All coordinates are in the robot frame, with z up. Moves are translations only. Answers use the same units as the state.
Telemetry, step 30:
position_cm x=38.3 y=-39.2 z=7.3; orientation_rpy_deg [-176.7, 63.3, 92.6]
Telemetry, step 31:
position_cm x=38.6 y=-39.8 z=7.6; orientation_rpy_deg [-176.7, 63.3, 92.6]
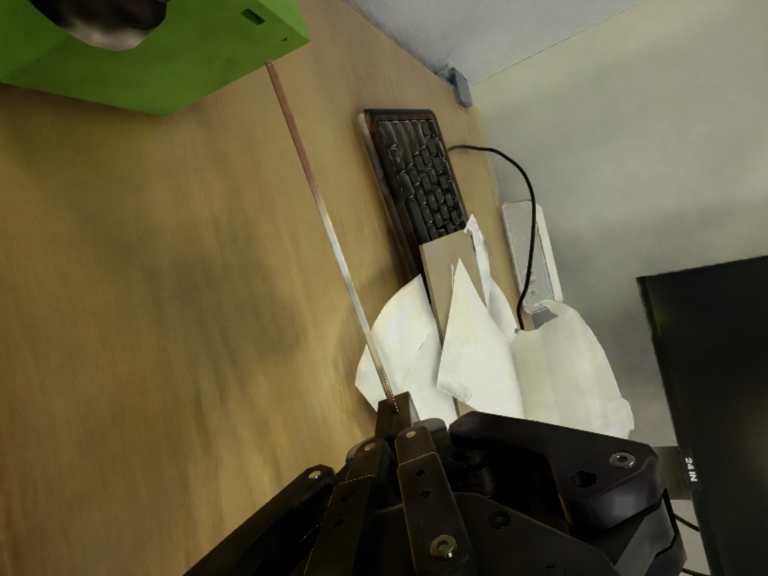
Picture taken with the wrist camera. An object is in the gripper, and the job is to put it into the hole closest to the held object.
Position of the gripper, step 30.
x=38.3 y=-39.2 z=7.3
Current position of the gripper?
x=38.6 y=-39.8 z=7.6
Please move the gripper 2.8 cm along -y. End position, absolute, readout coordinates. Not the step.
x=38.6 y=-42.6 z=7.6
